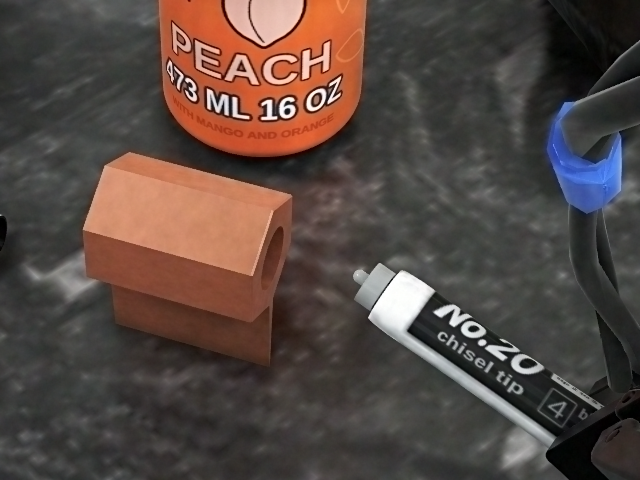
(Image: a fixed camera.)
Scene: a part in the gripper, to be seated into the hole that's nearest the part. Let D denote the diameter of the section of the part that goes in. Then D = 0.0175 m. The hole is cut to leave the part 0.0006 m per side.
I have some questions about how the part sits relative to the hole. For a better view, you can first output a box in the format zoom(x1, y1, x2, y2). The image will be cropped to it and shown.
zoom(240, 90, 630, 480)
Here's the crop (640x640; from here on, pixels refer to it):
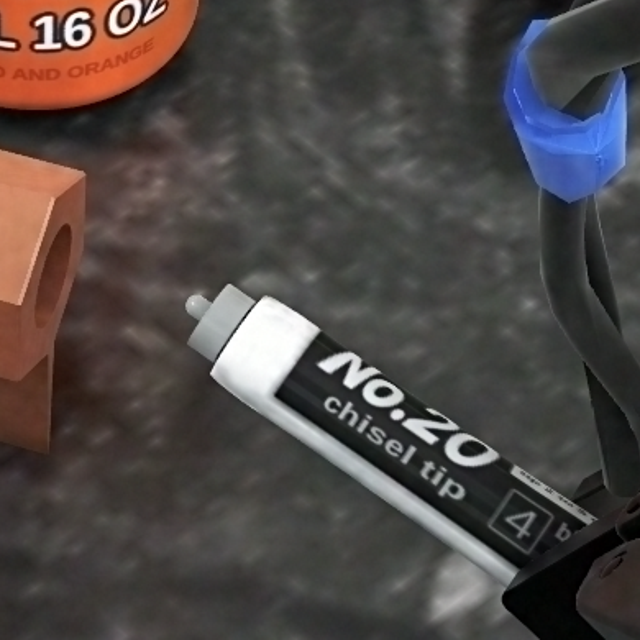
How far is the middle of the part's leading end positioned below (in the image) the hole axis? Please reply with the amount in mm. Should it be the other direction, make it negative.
-2.2
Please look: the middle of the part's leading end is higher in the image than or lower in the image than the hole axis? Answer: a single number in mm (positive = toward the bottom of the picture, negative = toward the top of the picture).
-2.2
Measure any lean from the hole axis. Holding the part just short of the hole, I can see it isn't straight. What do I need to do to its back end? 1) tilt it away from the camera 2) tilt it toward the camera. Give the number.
2
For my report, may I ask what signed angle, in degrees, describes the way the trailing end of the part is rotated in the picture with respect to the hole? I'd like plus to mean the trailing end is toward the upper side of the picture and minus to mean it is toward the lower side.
-19.7°
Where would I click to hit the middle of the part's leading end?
[187, 299]
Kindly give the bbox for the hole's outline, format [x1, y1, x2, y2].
[34, 223, 71, 329]
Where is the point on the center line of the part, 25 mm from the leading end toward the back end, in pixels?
[309, 384]
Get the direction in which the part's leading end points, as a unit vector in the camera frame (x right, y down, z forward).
[-0.82, -0.57, 0.11]
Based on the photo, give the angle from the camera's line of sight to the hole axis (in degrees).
77.4 degrees
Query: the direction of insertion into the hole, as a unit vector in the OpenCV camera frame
[-0.95, -0.25, 0.19]
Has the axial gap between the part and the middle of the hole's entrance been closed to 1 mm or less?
no
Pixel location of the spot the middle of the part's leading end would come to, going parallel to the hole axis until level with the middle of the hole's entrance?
[58, 264]
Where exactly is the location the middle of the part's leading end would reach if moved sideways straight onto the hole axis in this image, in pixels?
[182, 311]
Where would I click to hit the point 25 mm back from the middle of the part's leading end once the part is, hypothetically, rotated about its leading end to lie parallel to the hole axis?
[330, 338]
